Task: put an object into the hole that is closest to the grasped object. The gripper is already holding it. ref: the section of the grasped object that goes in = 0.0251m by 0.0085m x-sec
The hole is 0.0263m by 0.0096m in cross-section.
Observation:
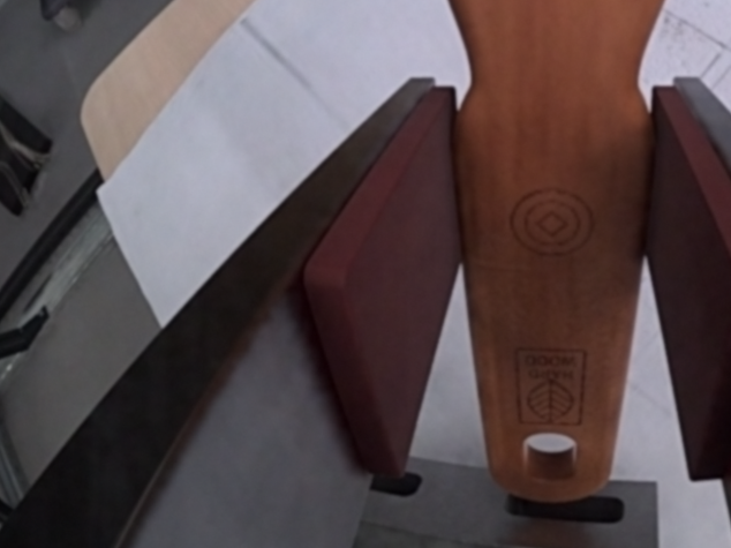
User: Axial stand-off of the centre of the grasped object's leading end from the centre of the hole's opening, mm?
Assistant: 3.2 mm
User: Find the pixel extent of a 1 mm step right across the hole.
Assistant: 4.6
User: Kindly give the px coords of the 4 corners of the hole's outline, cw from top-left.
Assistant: (509, 487), (625, 497), (623, 524), (501, 514)
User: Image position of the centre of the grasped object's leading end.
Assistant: (550, 490)
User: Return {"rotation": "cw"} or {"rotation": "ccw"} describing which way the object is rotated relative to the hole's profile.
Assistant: {"rotation": "ccw"}
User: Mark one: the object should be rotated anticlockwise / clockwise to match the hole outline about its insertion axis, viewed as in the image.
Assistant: clockwise
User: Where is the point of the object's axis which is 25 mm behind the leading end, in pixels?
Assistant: (550, 432)
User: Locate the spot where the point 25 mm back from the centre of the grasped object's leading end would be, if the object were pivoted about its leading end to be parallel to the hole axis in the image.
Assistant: (550, 399)
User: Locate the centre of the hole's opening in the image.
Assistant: (564, 506)
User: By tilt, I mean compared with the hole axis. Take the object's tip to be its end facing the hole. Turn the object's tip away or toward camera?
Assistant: toward
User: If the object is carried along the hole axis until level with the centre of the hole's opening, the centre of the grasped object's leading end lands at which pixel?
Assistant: (549, 500)
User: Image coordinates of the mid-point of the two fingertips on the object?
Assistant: (553, 166)
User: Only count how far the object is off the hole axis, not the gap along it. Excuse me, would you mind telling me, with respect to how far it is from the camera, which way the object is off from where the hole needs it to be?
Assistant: Too far from the camera
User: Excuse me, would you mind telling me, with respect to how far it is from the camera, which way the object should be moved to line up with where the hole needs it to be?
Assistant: Nearer the camera
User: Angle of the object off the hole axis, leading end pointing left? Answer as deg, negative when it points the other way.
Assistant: 0
